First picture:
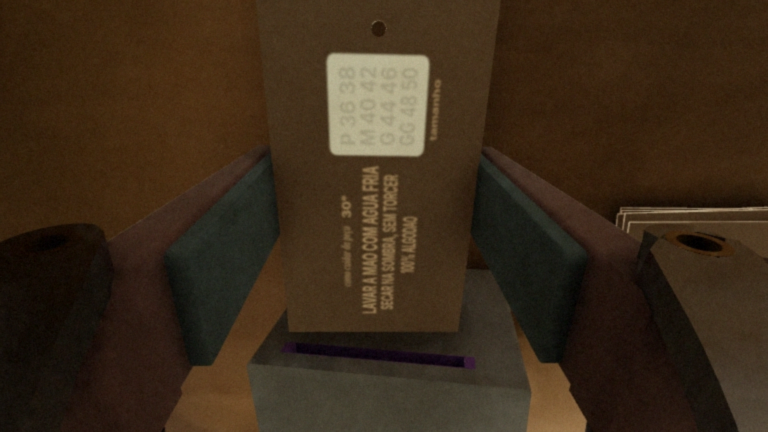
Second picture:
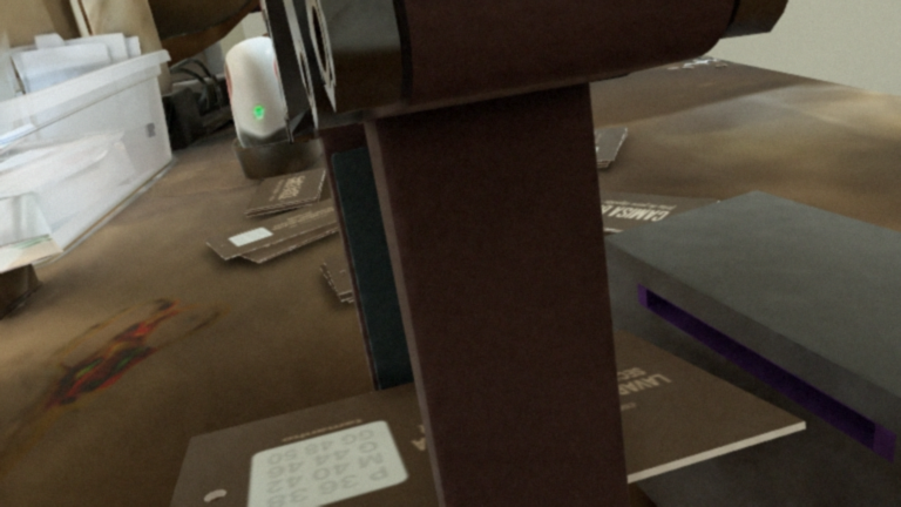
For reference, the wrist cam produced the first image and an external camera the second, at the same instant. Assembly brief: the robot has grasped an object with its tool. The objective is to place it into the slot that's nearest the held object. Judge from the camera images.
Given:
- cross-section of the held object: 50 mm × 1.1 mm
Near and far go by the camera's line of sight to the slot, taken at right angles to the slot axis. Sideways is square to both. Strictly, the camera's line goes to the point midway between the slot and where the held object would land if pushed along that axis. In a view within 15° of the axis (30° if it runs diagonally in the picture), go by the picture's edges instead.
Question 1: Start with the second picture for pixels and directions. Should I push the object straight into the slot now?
Not yet. Swing the object's tail end 5 degrees toward the bottom of the picture, pivoting on its leading end. Twist it 11 degrees clockwise, as seen from its tail end. Then slide it straight in.
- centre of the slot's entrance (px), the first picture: (375, 354)
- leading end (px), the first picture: (374, 330)
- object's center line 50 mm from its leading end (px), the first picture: (376, 168)
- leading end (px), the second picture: (695, 368)
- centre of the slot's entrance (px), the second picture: (737, 353)
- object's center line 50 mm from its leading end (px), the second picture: (416, 444)
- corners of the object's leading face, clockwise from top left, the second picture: (622, 329), (805, 421), (805, 428), (623, 334)
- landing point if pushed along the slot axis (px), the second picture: (737, 352)
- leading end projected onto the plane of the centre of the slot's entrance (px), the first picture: (375, 354)
